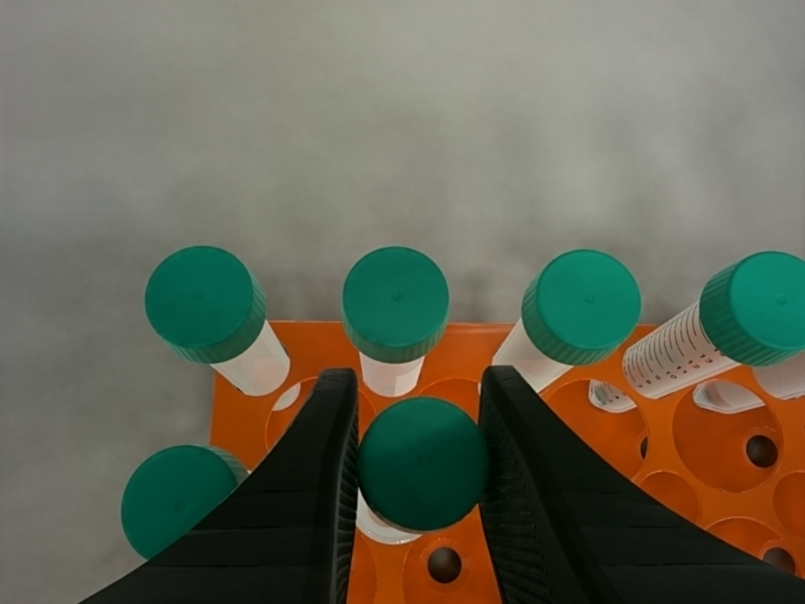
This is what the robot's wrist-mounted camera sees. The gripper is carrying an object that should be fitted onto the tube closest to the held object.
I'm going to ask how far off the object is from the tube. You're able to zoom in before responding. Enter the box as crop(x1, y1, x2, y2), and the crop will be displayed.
crop(250, 314, 540, 604)
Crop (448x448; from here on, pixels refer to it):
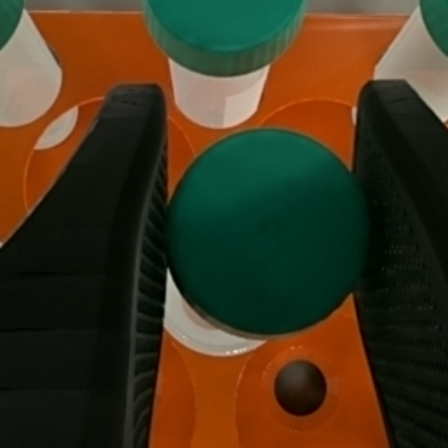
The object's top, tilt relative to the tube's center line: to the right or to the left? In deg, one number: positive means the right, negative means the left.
0
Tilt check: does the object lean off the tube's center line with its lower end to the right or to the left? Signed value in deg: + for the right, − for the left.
0
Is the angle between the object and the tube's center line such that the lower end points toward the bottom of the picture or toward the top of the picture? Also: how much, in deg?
0°
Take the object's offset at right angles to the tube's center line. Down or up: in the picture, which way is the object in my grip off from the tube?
up
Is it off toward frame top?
Yes
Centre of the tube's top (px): (222, 276)
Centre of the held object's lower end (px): (263, 235)
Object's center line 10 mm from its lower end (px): (268, 228)
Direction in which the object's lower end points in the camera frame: [-0.02, 0.29, 0.96]
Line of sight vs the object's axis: 5°
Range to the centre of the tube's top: 12.0 cm
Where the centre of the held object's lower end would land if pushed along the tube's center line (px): (260, 238)
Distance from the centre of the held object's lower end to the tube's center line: 5.9 mm
